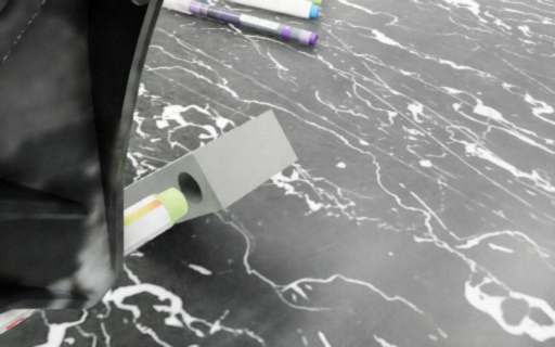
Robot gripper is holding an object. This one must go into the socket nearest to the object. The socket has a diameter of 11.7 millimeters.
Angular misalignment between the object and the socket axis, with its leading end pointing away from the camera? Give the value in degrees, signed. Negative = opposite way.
0
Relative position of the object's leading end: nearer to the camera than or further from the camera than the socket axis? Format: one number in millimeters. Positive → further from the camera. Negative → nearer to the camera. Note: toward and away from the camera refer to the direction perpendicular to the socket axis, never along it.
-7.6
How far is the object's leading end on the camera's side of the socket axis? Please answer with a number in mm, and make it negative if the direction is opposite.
7.6
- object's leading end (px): (178, 200)
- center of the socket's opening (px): (190, 188)
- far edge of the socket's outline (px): (182, 193)
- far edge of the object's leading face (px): (172, 203)
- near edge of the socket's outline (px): (197, 183)
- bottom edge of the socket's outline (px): (199, 204)
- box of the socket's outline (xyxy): [178, 171, 202, 204]
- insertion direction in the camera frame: [0.66, -0.44, 0.61]
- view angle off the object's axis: 63 degrees
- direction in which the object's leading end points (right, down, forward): [0.66, -0.43, 0.62]
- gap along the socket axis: 9.5 mm
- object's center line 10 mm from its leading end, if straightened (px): (151, 216)
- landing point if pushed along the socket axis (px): (202, 185)
